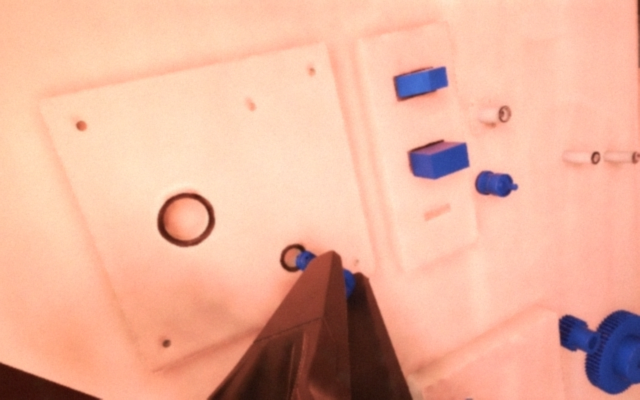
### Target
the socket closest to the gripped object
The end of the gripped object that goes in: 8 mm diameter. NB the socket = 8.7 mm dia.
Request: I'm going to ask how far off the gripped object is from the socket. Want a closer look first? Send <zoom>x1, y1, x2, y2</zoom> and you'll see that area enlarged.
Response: <zoom>240, 200, 340, 300</zoom>
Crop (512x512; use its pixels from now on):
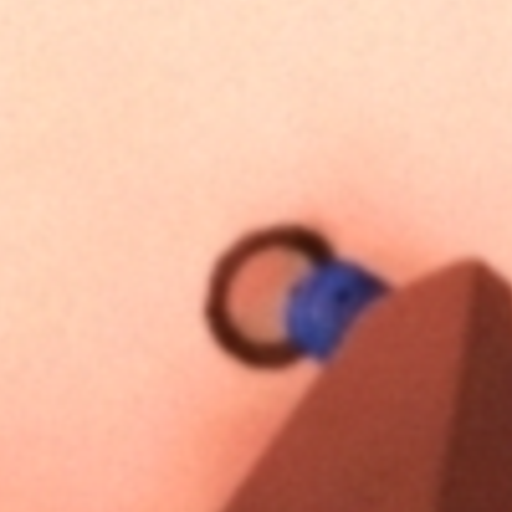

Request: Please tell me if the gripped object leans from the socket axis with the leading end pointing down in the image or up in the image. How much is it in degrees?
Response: Hard to tell from this view: somewhere between 13° up and 17° down. I'd look again from closer, or from another side.

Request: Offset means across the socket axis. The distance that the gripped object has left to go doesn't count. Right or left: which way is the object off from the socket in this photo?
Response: It's off to the left.

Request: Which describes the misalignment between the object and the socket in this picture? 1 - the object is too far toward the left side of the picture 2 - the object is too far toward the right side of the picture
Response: 1

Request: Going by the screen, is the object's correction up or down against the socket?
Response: The correction is down on the screen.

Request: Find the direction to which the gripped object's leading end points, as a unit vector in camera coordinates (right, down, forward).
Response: [-0.47, -0.21, 0.86]

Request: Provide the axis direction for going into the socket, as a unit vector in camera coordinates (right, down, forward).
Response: [-0.40, -0.15, 0.91]

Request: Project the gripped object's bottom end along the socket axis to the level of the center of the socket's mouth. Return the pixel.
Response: (251, 244)

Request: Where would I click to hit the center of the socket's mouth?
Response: (275, 296)

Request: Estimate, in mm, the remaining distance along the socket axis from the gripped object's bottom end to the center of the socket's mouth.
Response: 19 mm

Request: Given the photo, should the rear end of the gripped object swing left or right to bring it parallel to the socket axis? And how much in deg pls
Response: Can't tell exactly from this view: probably between 21° left and 9° right. I'd look again from closer, or from another side.

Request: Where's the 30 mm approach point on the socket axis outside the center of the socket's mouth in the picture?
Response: (411, 411)
